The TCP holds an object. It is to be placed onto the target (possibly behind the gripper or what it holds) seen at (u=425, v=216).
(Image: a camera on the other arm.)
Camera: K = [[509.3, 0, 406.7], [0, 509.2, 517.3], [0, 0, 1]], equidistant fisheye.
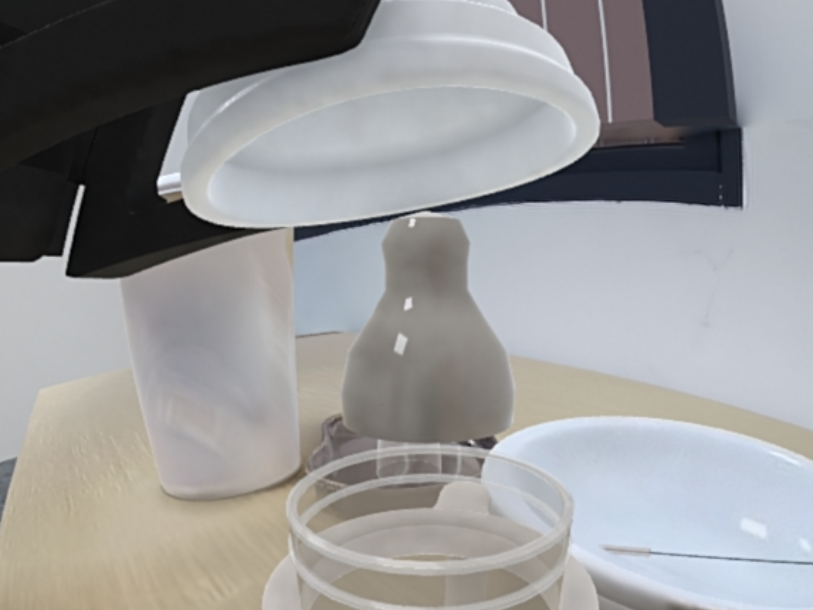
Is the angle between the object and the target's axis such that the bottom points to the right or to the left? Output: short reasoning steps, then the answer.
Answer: Bottom at (394, 171)
20 mm back along its center line: (366, 46)
If it were straight, that would be at (390, 37)
The difference has a component of 25.3 px to the left
At about 7.76 px/mm, that's 25.3 / 7.76 = 3.3 mm
Its back end leans asin(3.3 / 20) = 9° that way, so its bottom points to the right
=> right
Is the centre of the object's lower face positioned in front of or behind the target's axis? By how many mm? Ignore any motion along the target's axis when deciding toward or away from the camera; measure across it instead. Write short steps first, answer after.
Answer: Bottom at (394, 171), target at (425, 216)
Gap along the axis ≈ 5.4 mm
Pushed straight on, it lands at (394, 211)
Its miss has a component of 5.5 px toward the viewer
Scale that way ≈ 0.96 px/mm
Offset = 5.5 / 0.96 = 5.7 mm
=> 5.7 mm in front
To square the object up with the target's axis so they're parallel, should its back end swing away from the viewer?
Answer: no
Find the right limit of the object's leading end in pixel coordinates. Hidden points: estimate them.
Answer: (589, 152)
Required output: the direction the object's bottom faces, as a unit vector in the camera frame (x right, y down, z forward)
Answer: [0.18, 0.92, 0.36]
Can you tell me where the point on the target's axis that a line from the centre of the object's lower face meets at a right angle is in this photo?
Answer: (424, 179)
